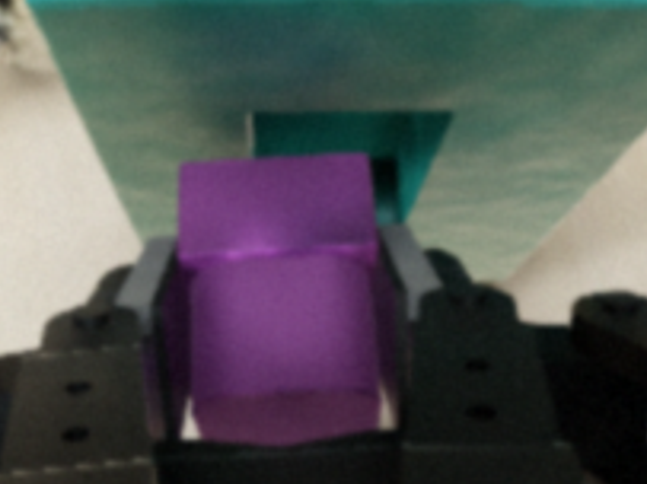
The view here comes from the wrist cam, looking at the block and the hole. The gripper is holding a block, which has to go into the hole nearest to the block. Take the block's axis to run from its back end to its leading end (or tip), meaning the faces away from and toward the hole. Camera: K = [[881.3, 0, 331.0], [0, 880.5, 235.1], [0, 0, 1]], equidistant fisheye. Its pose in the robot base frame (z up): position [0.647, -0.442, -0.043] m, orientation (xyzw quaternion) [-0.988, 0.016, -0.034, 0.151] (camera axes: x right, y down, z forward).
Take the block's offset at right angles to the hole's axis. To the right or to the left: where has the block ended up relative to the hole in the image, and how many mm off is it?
To the left, 12 mm
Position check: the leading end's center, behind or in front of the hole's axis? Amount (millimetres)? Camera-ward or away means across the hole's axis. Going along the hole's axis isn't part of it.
In front, 8 mm
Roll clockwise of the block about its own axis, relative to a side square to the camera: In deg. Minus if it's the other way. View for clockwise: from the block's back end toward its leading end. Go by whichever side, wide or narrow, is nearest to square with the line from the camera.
-0.5
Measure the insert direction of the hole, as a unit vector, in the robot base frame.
[0.00, 1.00, 0.00]
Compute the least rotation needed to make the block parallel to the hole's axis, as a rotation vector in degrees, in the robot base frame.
[14, 0, -1]
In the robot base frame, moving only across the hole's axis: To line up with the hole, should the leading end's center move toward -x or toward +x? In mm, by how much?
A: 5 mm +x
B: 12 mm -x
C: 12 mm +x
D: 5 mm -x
C
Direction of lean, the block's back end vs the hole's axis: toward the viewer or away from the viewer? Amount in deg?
Toward, 14.4°
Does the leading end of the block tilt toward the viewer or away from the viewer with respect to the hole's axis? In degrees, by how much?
Away, 14.4°
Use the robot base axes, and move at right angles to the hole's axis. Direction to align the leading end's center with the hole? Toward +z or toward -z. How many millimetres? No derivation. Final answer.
-z, 8 mm
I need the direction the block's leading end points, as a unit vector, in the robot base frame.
[-0.02, 0.97, -0.25]
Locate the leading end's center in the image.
[279, 256]
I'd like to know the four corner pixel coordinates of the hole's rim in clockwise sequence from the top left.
[246, 112], [455, 110], [401, 231], [255, 234]
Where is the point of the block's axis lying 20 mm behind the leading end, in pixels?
[285, 352]
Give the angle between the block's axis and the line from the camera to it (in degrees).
59.6°
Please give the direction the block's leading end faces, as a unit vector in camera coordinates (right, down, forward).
[-0.07, -0.85, 0.52]
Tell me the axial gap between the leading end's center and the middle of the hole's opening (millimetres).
18 mm
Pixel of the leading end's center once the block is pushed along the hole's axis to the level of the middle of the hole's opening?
[277, 170]
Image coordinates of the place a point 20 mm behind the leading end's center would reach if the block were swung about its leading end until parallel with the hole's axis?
[282, 360]
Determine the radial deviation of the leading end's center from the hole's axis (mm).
15 mm
